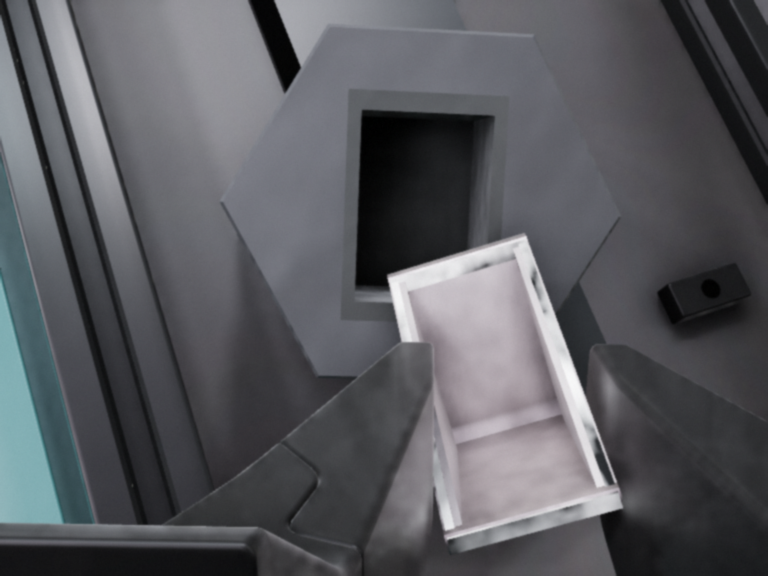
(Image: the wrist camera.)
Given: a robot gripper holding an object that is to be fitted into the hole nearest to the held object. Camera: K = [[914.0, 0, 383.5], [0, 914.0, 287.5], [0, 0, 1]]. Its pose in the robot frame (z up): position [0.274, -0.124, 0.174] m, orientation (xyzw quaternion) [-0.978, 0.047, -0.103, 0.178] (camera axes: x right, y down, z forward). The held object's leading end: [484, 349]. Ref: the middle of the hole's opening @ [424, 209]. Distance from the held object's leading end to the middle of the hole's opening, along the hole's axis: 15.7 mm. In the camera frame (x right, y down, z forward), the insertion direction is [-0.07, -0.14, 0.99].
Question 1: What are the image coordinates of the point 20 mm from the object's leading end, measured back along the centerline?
[494, 387]
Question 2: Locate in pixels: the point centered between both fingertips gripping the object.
[496, 385]
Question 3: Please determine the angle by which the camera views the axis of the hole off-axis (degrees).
7
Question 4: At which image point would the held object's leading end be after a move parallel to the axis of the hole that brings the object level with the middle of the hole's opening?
[466, 328]
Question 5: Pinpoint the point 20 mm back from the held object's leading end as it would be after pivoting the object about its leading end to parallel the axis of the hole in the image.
[516, 386]
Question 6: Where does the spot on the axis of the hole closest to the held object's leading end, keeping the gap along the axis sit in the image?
[437, 215]
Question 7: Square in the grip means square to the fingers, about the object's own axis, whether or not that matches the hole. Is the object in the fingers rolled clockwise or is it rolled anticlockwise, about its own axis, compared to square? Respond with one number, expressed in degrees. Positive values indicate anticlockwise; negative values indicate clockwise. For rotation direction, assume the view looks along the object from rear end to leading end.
17
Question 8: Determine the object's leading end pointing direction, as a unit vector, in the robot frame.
[0.28, 0.46, -0.84]
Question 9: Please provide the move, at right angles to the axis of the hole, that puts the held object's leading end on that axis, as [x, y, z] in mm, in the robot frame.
[-5.9, 16.3, 7.7]
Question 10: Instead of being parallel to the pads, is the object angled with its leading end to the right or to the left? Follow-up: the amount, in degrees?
1° right
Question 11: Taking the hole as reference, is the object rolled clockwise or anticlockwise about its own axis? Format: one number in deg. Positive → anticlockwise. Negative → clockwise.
20
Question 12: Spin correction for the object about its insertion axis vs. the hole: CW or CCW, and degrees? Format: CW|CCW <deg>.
CW 20
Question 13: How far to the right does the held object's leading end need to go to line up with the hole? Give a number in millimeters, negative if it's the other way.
-6.4
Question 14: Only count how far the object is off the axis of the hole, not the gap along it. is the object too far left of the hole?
no
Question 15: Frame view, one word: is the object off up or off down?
down
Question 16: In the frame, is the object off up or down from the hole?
down
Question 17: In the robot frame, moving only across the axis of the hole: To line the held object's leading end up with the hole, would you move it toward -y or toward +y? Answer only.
+y
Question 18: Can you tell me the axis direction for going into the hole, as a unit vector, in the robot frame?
[0.16, 0.47, -0.87]
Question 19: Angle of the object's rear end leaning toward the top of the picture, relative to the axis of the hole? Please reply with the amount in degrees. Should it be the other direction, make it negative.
0
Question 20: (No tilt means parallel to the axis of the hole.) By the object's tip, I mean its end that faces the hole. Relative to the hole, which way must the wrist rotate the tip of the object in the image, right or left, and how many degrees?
Left, 7 degrees
